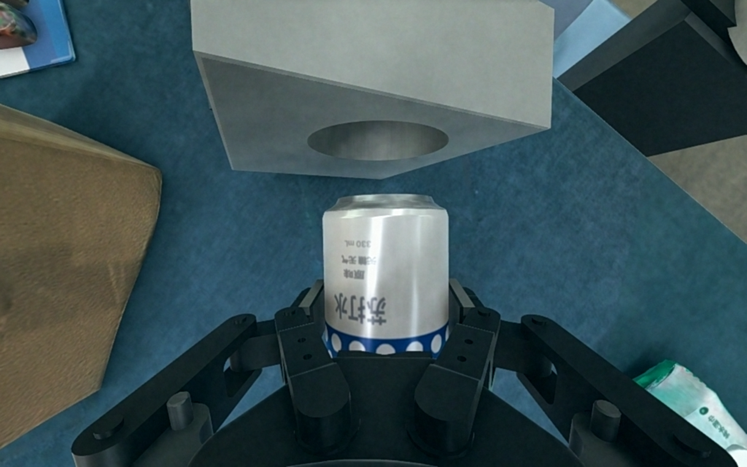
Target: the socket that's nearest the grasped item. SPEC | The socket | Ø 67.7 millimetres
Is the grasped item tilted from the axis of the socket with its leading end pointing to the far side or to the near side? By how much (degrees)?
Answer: 1° to the far side
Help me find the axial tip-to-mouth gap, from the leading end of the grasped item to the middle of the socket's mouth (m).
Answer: 0.025
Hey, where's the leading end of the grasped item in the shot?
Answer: (384, 198)
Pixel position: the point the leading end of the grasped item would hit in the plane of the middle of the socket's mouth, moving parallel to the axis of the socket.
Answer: (384, 149)
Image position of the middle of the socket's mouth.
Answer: (377, 145)
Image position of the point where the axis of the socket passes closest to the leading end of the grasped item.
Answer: (377, 197)
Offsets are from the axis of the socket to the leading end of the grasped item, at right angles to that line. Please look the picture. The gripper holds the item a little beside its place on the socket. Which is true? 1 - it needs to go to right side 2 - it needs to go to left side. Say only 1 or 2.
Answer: 2
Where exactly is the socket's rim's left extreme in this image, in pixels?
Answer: (309, 146)
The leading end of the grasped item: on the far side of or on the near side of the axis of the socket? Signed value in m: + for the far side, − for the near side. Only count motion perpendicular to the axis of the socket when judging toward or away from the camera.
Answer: 0.008
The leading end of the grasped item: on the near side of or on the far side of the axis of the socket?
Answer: Far side
